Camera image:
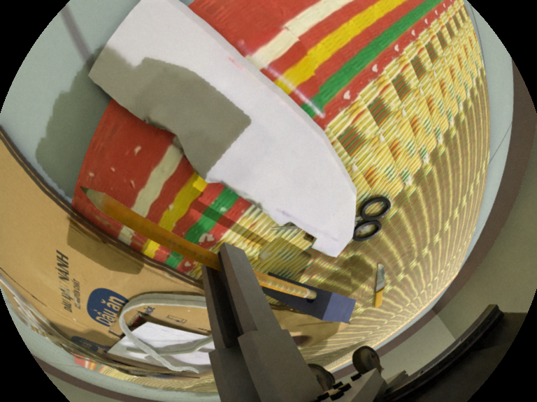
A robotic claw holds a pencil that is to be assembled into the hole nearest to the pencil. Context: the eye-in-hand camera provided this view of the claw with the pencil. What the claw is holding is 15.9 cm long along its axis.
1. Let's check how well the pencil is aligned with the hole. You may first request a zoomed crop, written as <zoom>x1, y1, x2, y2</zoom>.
<zoom>260, 240, 360, 340</zoom>
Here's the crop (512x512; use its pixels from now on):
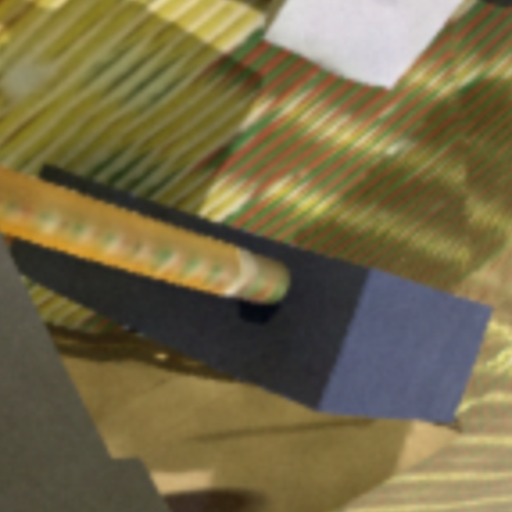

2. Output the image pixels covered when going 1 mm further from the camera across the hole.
5.2

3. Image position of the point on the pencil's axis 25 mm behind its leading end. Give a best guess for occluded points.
(171,254)

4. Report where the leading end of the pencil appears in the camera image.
(273,283)

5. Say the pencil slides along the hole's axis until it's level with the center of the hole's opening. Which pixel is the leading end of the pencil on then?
(283,286)

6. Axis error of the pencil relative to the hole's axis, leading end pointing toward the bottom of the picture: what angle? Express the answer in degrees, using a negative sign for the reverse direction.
-1

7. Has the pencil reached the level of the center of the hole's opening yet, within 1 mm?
no

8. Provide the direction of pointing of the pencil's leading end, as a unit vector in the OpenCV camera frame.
[0.70, 0.49, 0.52]

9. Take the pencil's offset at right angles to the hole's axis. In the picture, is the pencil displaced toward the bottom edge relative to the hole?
No

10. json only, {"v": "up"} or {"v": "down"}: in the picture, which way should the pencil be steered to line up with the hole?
{"v": "down"}

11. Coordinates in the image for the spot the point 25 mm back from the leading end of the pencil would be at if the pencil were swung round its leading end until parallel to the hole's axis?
(171,251)

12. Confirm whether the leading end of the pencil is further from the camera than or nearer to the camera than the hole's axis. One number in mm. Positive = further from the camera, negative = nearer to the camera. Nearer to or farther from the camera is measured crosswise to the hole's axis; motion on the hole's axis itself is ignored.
-3.5

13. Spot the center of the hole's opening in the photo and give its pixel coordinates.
(259,298)

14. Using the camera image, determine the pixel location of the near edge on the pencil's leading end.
(291,288)
